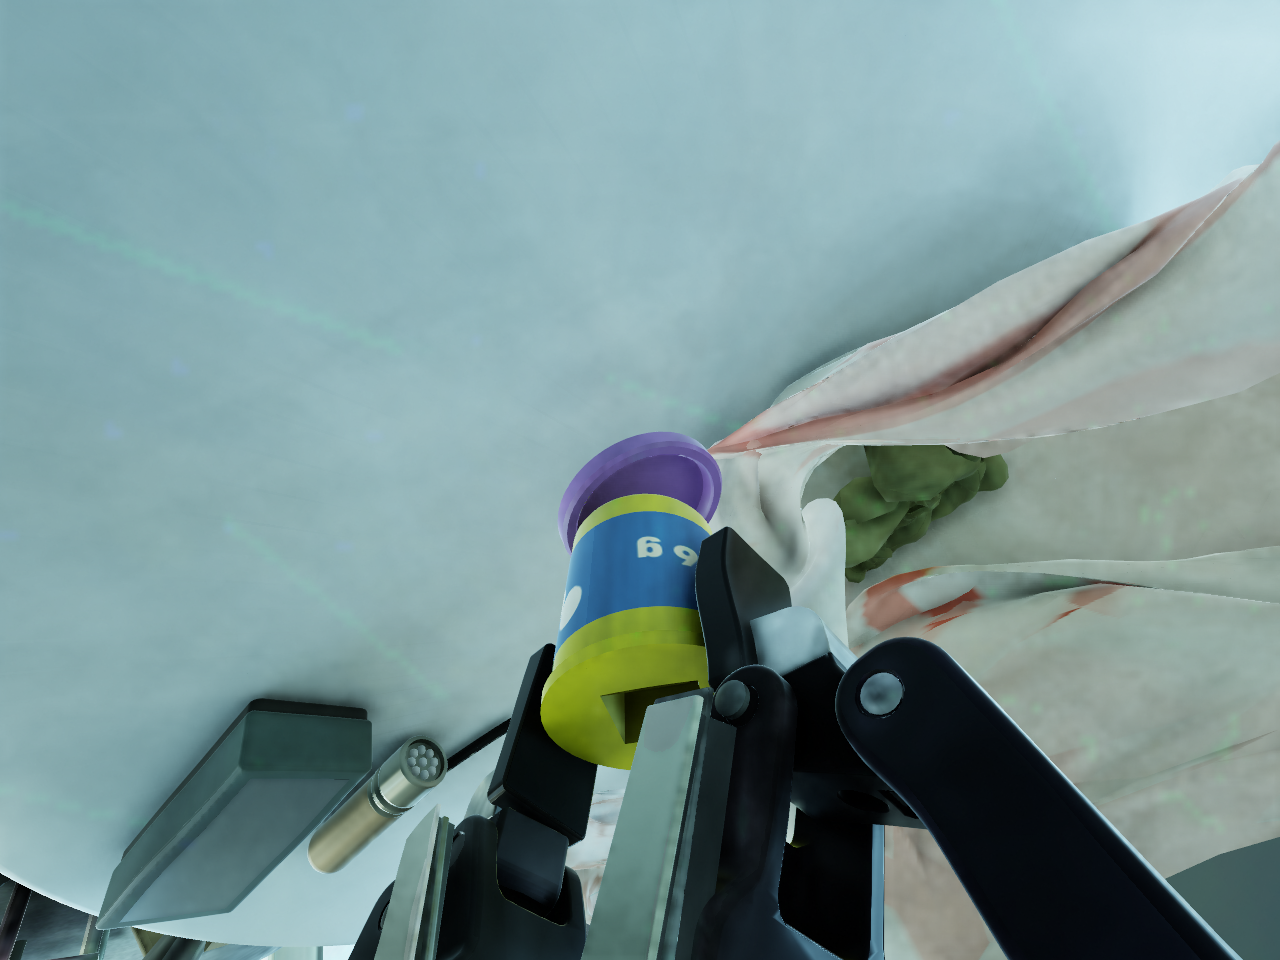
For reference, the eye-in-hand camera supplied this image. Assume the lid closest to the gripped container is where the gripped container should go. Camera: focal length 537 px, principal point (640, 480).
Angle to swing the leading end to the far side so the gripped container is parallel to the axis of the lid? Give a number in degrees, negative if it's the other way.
-11
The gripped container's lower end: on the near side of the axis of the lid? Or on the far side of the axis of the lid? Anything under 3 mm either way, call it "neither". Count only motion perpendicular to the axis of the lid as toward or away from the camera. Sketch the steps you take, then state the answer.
Leading end at (643, 546), lid at (647, 515)
Gap along the axis ≈ 13.2 mm
Pushed straight in, it lands at (625, 514)
Its miss has a component of 12.0 px to the near side
Scale that way ≈ 2.25 px/mm
Offset = 12.0 / 2.25 = 5.3 mm
=> near side
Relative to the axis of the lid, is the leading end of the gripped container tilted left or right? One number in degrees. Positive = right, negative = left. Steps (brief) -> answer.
Leading end at (643, 546)
30 mm back along its center line: (648, 641)
If it were straight, that would be at (693, 638)
The difference has a component of 40.5 px left
At about 4.42 px/mm, that's 40.5 / 4.42 = 9.2 mm
Its back end leans asin(9.2 / 30) = 18° that way, so its leading end points right
=> +18
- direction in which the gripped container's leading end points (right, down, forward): [-0.03, -0.61, 0.79]
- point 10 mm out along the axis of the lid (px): (661, 539)
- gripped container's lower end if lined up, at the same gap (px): (665, 547)
